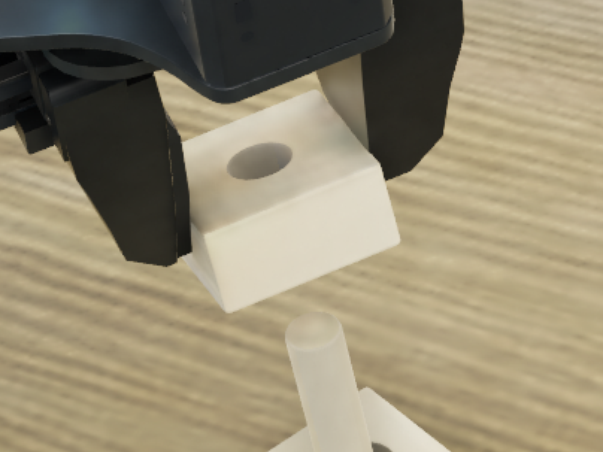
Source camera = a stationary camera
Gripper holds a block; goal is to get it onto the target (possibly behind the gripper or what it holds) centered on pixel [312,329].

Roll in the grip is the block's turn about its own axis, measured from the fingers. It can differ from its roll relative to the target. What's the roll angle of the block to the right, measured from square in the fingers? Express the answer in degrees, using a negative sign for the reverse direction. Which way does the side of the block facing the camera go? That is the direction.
1
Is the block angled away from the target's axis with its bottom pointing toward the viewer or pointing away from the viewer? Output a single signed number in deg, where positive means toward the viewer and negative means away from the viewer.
11
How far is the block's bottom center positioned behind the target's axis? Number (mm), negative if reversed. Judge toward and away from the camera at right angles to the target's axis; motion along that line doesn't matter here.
3.9
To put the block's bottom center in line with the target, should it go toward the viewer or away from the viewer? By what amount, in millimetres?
3.9 mm toward
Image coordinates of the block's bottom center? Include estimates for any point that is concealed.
[283, 240]
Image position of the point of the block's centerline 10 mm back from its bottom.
[268, 187]
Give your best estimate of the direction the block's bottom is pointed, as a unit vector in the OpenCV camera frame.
[0.22, 0.83, 0.51]
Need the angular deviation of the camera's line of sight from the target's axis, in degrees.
47
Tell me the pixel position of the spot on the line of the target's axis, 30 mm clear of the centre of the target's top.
[276, 189]
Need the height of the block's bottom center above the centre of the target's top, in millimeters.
16.2
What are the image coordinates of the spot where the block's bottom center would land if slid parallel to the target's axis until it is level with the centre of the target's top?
[302, 314]
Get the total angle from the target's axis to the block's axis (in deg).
11
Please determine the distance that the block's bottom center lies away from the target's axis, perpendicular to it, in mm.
4.0
